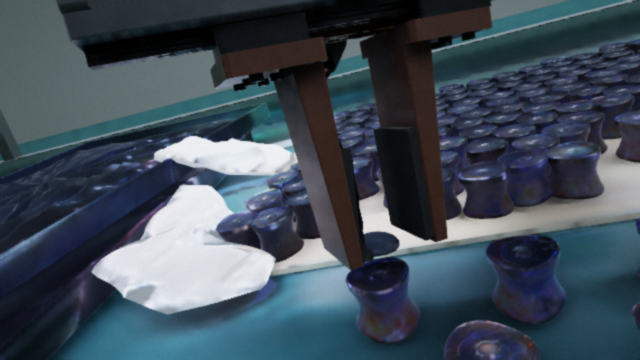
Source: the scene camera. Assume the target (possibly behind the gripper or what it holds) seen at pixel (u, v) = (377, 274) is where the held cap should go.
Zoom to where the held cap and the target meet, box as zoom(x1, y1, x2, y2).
zoom(320, 210, 440, 330)
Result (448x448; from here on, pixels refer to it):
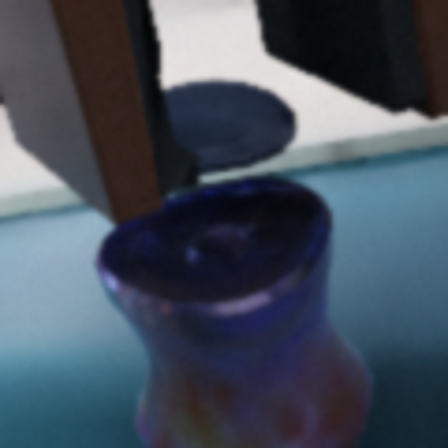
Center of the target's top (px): [214, 239]
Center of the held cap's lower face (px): [195, 134]
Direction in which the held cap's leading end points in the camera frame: [0.17, 0.95, 0.25]
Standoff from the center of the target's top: 10 mm
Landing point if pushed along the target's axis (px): [217, 223]

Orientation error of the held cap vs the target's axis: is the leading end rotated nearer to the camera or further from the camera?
Nearer

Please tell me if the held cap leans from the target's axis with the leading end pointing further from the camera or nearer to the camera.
Nearer

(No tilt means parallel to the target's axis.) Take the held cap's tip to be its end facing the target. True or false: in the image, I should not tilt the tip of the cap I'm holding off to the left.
True

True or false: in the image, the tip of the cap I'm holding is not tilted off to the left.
False

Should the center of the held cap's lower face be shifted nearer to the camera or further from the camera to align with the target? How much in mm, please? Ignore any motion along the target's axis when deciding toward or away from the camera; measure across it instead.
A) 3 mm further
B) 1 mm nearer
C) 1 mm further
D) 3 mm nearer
D
